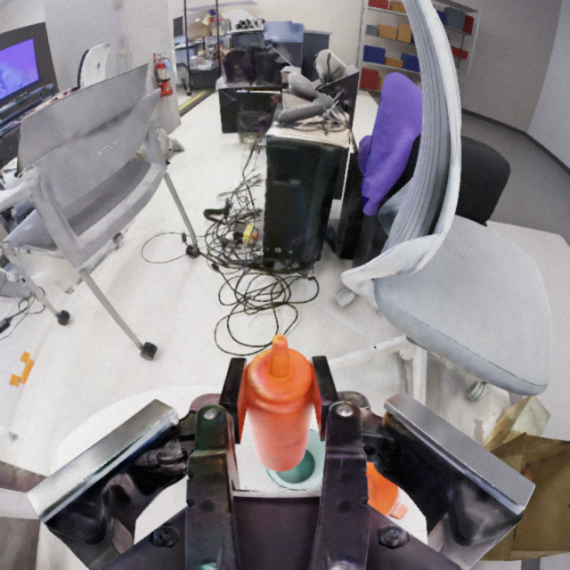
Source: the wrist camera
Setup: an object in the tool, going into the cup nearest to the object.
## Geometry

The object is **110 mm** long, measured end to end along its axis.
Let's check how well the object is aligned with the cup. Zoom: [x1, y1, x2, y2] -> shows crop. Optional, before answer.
[150, 310, 350, 510]
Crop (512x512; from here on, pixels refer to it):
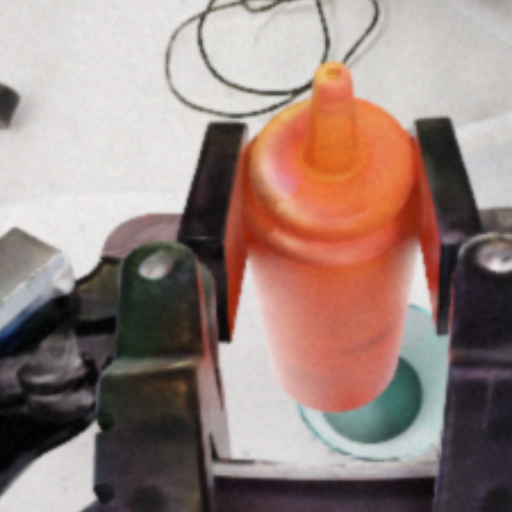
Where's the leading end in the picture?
(333, 354)
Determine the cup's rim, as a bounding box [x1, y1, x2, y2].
[296, 302, 467, 458]
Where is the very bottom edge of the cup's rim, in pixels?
(383, 460)
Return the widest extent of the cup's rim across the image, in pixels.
171 px
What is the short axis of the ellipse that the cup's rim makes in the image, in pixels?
155 px
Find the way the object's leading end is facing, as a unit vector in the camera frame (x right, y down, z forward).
[-0.03, 0.77, 0.64]
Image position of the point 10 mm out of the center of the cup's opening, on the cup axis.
(385, 375)
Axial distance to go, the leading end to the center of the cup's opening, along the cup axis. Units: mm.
Unclear when looking along the axis: roughly 0 to 13 mm. A look from the side would help.
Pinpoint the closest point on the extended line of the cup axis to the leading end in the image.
(383, 378)
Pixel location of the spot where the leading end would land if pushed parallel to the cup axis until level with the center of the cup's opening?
(333, 356)
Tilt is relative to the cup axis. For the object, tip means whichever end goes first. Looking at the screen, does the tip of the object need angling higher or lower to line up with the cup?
Higher
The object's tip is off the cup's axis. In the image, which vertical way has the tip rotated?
Down
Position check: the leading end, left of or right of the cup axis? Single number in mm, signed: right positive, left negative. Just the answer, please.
-13.2
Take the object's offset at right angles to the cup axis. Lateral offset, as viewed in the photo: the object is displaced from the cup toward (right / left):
Left
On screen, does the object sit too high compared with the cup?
Yes
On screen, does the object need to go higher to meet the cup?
No
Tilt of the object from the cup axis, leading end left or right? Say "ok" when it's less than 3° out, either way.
ok
